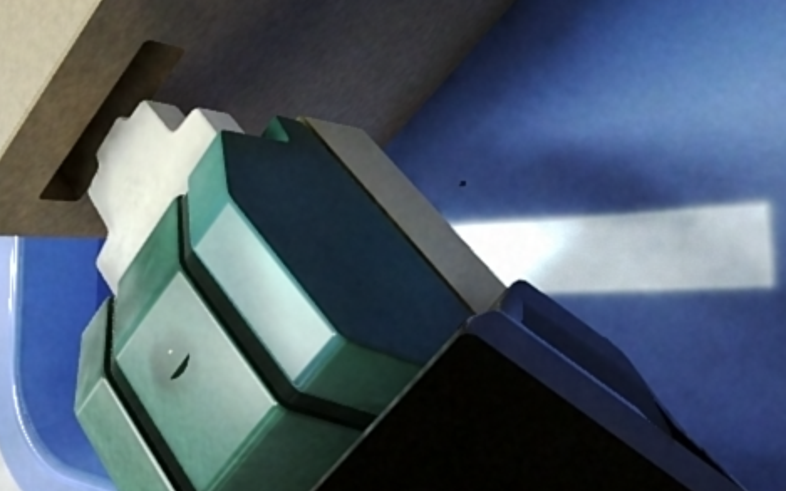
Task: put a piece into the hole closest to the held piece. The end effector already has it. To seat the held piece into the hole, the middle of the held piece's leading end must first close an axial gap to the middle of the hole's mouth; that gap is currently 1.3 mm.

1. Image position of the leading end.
x=122, y=137
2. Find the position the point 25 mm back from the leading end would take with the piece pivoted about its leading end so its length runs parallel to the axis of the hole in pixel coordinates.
x=198, y=247
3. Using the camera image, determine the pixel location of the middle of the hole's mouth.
x=109, y=126
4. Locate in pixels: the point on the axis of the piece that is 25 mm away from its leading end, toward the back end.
x=194, y=240
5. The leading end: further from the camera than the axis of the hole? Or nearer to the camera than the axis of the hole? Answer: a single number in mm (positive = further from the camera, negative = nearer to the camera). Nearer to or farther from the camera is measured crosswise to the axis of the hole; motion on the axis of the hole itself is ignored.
2.9
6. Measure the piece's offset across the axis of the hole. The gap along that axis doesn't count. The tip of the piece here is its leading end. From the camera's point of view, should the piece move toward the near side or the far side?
Toward the near side.
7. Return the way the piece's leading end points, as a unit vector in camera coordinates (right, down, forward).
[-0.50, -0.68, 0.54]
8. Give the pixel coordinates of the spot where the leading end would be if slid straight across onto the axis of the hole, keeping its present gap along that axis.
x=113, y=131
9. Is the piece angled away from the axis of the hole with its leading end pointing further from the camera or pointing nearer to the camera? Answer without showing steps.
further
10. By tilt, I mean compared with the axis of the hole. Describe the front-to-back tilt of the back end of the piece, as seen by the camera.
Leaning toward the camera
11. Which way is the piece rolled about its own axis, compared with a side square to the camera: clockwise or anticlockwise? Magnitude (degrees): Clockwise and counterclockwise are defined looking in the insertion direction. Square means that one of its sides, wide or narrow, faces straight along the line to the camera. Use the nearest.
34.1° anticlockwise
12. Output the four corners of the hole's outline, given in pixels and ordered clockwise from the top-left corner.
x=145, y=39, x=186, y=49, x=78, y=201, x=36, y=199
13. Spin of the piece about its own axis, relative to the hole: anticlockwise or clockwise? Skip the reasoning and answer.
anticlockwise
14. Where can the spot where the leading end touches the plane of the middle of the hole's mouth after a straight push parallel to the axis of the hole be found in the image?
x=119, y=132
